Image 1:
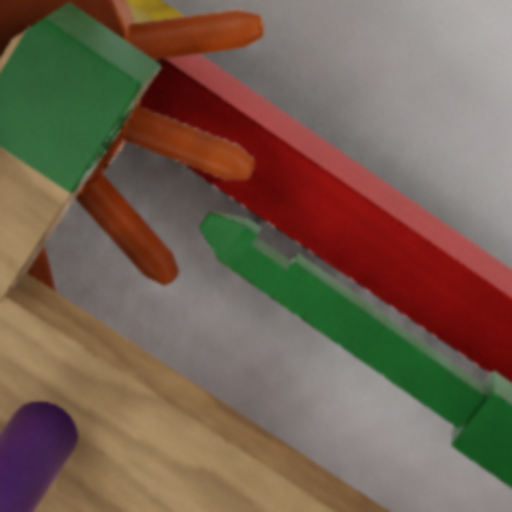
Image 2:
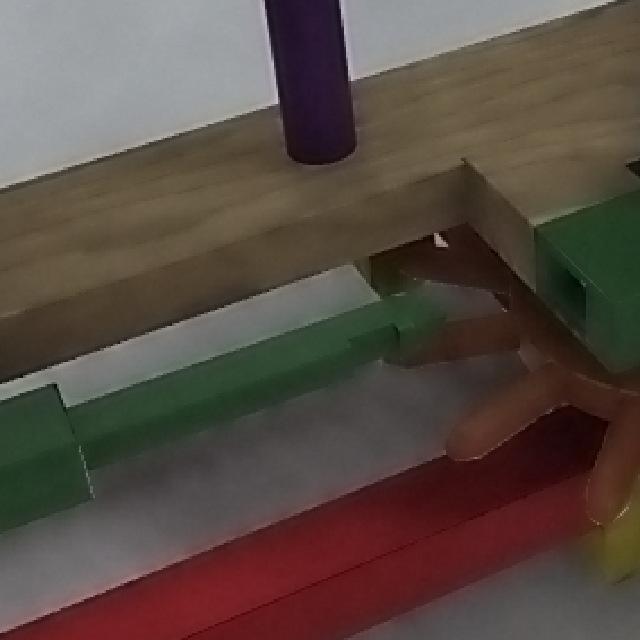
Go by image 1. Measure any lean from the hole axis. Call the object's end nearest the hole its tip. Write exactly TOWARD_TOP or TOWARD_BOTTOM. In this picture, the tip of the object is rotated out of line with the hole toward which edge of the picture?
TOWARD_TOP
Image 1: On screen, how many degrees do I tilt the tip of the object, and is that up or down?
2°, down
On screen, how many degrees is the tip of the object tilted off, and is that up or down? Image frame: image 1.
2°, up
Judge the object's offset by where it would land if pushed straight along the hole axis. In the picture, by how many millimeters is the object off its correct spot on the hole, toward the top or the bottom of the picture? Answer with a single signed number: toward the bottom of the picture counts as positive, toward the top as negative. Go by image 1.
+1.9 mm
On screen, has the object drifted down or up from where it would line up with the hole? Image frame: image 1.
Down
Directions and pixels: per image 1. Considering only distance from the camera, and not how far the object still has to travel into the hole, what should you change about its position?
Move it farther from the camera
